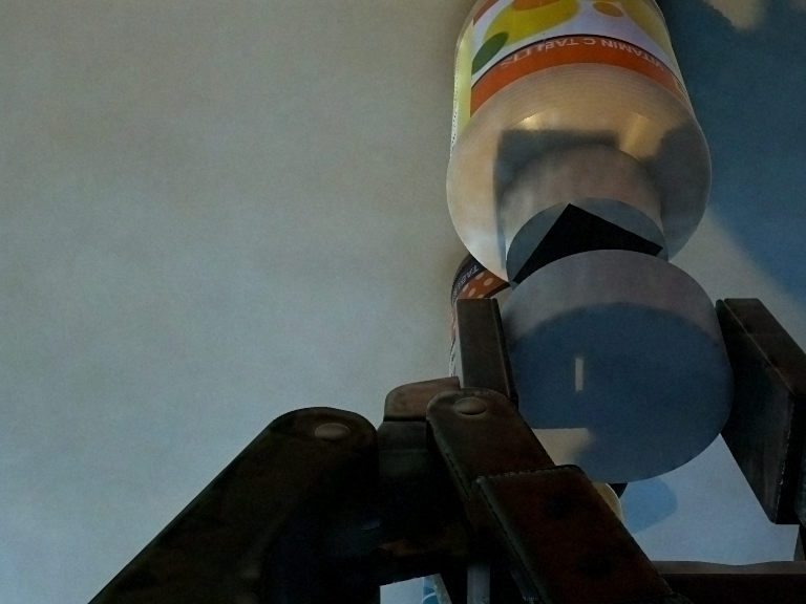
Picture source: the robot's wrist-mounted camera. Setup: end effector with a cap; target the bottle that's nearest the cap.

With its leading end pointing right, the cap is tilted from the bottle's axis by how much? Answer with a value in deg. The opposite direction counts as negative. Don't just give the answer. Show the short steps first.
Leading end at [604, 343]
10 mm back along its center line: [608, 379]
If it were straight, that would be at [610, 382]
The difference has a component of 1.2 px left
At about 6.01 px/mm, that's 1.2 / 6.01 = 0.2 mm
Its back end leans asin(0.2 / 10) = 1° that way, so its leading end points right
Final answer: 1

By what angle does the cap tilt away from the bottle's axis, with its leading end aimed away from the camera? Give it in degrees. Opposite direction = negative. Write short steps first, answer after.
If it were straight, the cap would be seen about 42° from end-on
It's seen about 38° from end-on
Its back end leans 42 - 38 = 4° towards the camera, so its leading end points away from the camera
Final answer: 4

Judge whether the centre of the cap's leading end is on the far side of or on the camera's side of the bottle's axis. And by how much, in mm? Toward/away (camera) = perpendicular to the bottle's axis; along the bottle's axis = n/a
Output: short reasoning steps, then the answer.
Leading end at [604, 343], bottle at [586, 264]
Gap along the axis ≈ 21.2 mm
Pushed straight on, it lands at [594, 271]
Its miss has a component of 7.3 px away from the camera
Scale that way ≈ 4.08 px/mm
Offset = 7.3 / 4.08 = 1.8 mm
Final answer: far side, 1.8 mm
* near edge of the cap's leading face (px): [593, 250]
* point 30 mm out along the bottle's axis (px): [599, 370]
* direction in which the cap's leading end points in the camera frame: [0.10, -0.58, 0.81]
